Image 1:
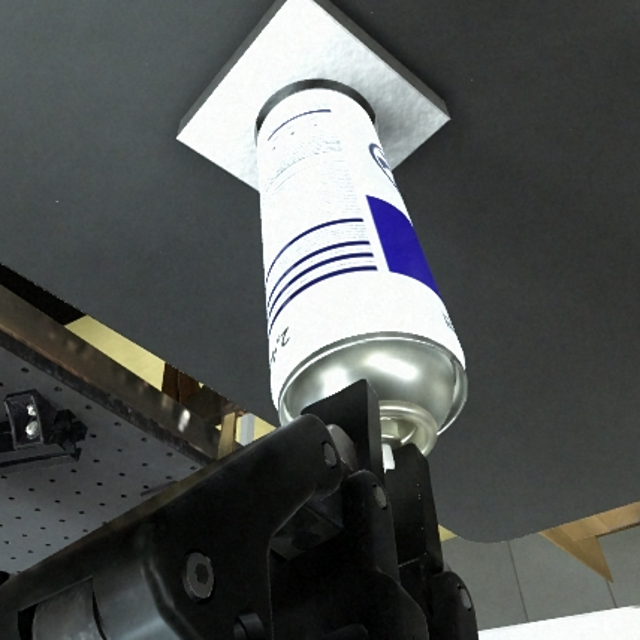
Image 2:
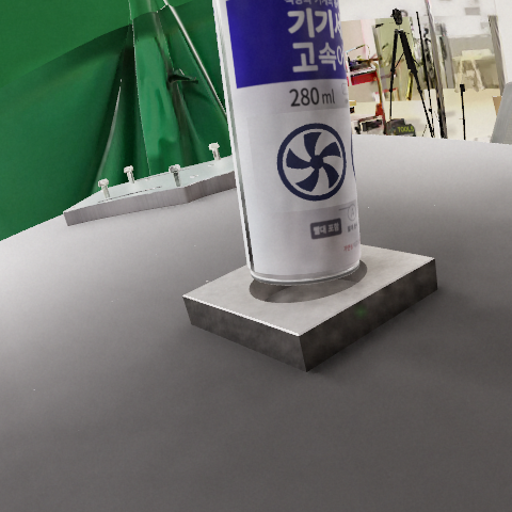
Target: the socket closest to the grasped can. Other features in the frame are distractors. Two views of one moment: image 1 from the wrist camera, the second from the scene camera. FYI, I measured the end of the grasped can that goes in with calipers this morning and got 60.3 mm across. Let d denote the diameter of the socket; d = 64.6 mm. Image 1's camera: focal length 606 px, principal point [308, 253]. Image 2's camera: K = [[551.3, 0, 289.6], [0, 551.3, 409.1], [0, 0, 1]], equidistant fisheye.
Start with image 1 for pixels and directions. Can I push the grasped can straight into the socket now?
No. Tilt the grasped can's tail end 4.7° left and 4.6° away from the camera, pivoting on its leading end. Then push it straight in.
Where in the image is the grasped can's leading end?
[315, 141]
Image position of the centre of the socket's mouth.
[316, 136]
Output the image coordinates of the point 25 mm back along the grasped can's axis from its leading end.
[320, 166]
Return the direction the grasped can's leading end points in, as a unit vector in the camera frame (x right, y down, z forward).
[-0.09, -0.61, 0.78]
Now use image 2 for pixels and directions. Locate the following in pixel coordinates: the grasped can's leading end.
[305, 268]
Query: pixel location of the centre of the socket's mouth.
[307, 276]
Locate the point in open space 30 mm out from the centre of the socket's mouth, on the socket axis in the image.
[296, 224]
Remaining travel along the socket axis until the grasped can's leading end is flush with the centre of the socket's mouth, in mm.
5.1 mm
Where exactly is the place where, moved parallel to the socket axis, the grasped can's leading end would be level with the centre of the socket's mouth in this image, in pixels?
[306, 276]
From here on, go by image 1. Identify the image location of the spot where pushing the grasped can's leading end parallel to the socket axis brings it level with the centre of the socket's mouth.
[315, 136]
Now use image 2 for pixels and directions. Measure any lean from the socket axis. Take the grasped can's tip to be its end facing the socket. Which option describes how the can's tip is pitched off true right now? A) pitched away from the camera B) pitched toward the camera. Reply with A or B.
B
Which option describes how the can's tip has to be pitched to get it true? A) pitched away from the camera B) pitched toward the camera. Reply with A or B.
A
